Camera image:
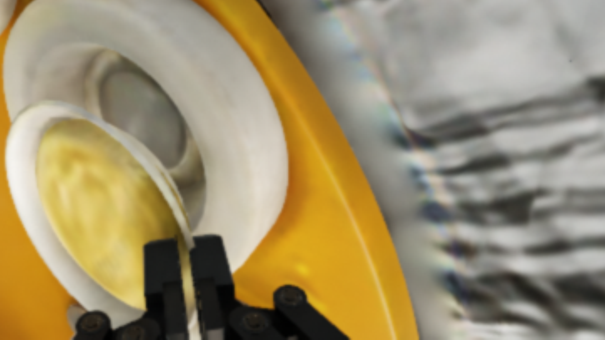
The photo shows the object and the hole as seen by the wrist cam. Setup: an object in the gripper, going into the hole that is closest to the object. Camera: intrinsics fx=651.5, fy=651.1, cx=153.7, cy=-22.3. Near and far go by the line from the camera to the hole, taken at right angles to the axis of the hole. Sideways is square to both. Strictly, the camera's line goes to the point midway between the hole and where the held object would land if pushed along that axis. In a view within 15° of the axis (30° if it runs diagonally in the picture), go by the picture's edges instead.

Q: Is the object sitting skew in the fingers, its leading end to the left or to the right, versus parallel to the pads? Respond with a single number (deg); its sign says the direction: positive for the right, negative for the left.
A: +43

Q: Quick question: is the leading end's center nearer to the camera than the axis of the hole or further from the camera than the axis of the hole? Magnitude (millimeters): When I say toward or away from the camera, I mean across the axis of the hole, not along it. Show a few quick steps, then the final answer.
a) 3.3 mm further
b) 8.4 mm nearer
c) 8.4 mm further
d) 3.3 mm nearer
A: Leading end at [125, 195], hole at [112, 146]
Gap along the axis ≈ 9.1 mm
Pushed straight in, it lands at [145, 178]
Its miss has a component of 6.3 px nearer to the camera
Scale that way ≈ 1.92 px/mm
Offset = 6.3 / 1.92 = 3.3 mm
Answer: d

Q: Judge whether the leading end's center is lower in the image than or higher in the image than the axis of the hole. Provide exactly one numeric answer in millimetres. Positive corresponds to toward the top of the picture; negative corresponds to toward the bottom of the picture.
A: -13.9

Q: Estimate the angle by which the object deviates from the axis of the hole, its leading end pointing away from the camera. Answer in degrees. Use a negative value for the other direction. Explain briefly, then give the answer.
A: If it were straight, the object would be seen about 56° from end-on
It's seen about 57° from end-on
Its rear end leans 57 - 56 = 1° further from the camera, so its leading end points nearer to the camera
Answer: -1

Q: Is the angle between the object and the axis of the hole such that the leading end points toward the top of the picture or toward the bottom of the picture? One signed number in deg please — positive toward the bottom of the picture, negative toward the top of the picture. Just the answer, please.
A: +1

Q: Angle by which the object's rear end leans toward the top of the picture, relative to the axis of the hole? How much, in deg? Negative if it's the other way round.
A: +1

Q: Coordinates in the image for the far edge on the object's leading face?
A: [91, 220]

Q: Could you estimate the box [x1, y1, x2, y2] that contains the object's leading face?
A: [67, 119, 192, 268]

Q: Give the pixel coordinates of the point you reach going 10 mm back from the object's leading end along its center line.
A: [102, 214]

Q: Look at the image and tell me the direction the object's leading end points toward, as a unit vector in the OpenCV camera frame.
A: [0.63, -0.31, 0.71]

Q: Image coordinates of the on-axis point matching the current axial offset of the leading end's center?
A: [93, 161]
